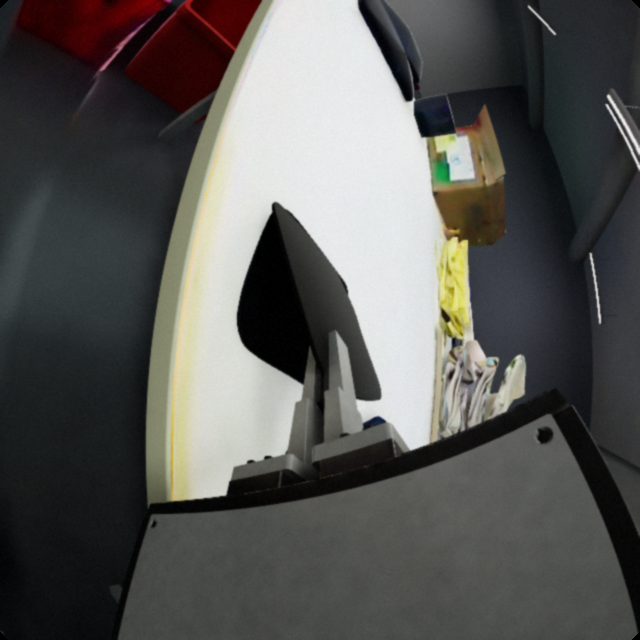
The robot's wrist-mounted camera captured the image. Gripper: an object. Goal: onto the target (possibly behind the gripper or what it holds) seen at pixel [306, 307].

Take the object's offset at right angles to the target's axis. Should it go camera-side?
No.
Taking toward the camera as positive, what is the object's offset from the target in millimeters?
20 mm
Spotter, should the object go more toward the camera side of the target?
No
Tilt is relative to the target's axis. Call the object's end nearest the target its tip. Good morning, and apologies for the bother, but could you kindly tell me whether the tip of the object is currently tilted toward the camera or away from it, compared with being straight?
Toward
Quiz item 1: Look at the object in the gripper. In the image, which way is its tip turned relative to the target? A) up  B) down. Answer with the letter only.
B
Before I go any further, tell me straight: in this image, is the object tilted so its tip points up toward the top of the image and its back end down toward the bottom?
No
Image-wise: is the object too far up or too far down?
Too far down
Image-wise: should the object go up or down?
Up
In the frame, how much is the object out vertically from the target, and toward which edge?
2 mm, toward the bottom edge
